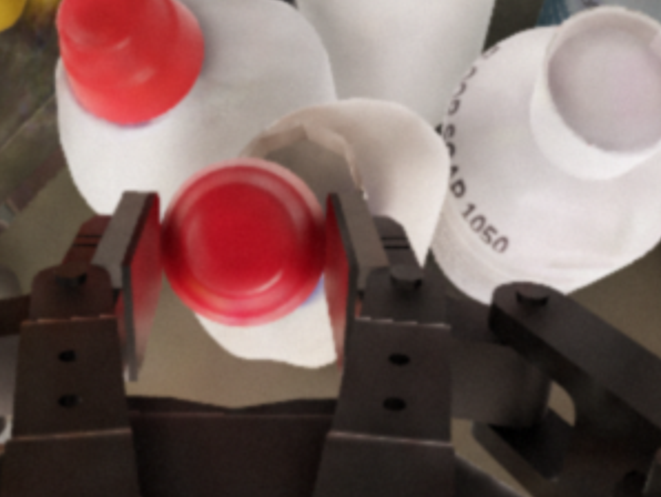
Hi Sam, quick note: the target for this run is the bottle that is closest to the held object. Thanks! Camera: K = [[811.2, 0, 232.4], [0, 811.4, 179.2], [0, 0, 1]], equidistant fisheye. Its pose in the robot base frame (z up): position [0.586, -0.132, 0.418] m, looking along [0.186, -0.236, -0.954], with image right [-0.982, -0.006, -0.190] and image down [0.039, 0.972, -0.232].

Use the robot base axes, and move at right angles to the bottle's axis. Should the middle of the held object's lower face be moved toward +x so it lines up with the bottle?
no
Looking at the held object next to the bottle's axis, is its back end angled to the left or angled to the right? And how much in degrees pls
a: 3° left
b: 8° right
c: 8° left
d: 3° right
b
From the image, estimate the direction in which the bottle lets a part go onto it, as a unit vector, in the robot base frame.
[0.00, 0.00, -1.00]
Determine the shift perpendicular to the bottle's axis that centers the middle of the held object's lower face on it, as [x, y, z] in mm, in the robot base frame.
[-10.8, -13.1, 0.0]
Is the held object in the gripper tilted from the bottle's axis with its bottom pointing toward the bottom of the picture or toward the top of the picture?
up
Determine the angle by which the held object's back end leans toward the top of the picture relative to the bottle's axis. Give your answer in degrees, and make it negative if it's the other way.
-9
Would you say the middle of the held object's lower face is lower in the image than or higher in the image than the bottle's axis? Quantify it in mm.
lower, 13 mm
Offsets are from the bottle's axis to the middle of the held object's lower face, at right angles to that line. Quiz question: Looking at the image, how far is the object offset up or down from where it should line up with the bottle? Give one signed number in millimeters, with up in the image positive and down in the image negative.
-13 mm
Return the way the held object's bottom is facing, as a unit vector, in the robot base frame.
[0.14, -0.15, -0.98]
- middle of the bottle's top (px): (296, 182)
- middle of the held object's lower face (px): (243, 242)
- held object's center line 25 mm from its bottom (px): (238, 241)
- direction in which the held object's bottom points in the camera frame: [0.05, 0.09, 1.00]
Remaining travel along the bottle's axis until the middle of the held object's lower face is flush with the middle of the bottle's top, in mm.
Unclear when looking along the axis: about 0 to 17 mm. A look from the side would settle it.
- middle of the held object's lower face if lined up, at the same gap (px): (294, 178)
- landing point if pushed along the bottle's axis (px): (246, 245)
